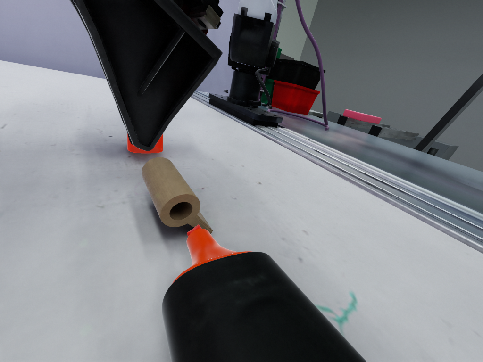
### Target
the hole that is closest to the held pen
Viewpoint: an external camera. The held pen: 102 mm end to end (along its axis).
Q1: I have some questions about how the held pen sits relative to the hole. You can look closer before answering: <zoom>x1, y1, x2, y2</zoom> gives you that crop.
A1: <zoom>110, 150, 250, 290</zoom>
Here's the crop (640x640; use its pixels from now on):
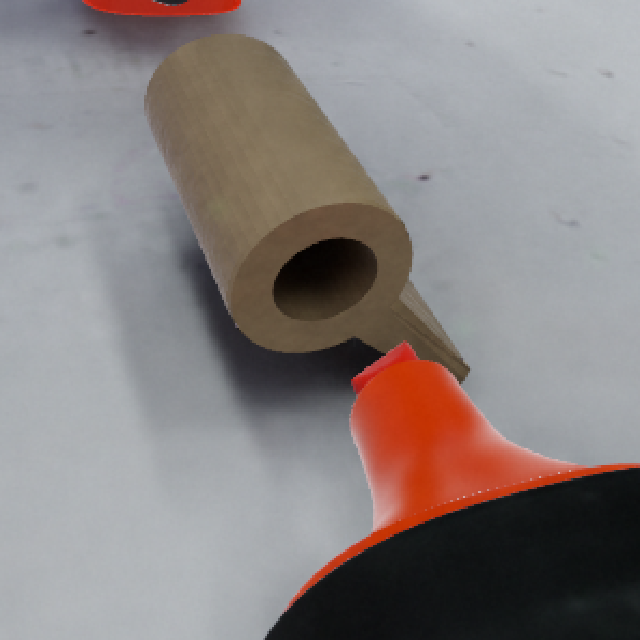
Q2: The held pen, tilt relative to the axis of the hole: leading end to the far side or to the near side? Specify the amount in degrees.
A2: far side, 15°
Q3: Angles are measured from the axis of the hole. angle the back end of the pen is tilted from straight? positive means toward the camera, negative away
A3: +15°
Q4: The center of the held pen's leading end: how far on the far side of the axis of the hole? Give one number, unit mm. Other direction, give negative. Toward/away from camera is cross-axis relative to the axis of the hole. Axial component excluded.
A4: -1.7
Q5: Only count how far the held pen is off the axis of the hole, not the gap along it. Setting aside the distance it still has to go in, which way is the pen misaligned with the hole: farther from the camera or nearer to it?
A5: Nearer
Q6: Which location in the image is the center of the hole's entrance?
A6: [326, 280]
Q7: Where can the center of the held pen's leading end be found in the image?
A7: [381, 361]
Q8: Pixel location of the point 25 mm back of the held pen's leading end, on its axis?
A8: [508, 589]
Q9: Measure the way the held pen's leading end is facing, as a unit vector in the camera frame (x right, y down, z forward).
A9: [-0.48, -0.29, 0.83]
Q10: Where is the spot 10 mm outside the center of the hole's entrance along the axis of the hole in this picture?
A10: [369, 353]
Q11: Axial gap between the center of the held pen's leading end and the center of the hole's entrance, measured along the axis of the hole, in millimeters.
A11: 12.8 mm
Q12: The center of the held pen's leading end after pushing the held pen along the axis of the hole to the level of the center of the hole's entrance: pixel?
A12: [325, 264]
